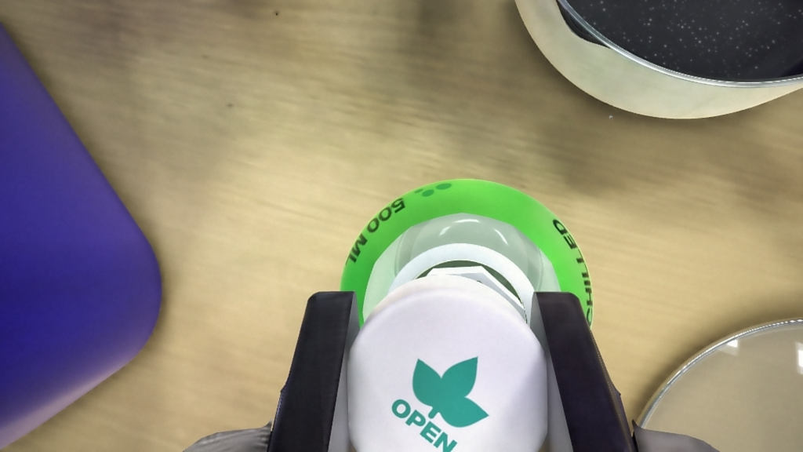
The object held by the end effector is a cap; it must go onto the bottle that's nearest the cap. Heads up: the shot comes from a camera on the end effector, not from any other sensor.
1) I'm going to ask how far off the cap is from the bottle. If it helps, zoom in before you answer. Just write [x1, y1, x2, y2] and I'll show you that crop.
[290, 122, 620, 452]
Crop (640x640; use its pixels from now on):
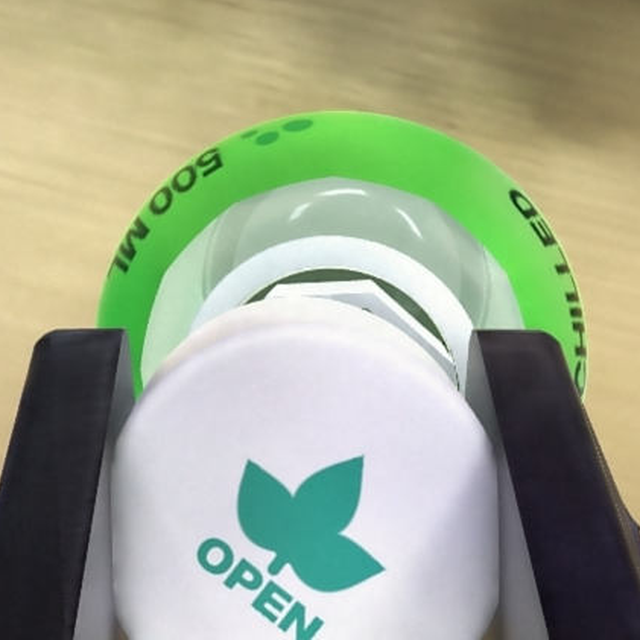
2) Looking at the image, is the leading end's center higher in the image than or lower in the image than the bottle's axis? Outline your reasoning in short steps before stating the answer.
Leading end at (298, 468), bottle at (327, 424)
Gap along the axis ≈ 3.4 mm
Pushed straight on, it lands at (299, 460)
Its miss has a component of 37.2 px toward the bottom of the picture
Scale that way ≈ 11.2 px/mm
Offset = 37.2 / 11.2 = 3.3 mm
So: Lower
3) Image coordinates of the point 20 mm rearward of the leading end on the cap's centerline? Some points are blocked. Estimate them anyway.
(301, 527)
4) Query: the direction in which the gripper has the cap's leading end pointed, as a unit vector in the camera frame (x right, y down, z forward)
[0.05, 0.00, 1.00]
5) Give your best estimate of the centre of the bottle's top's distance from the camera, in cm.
11.5 cm
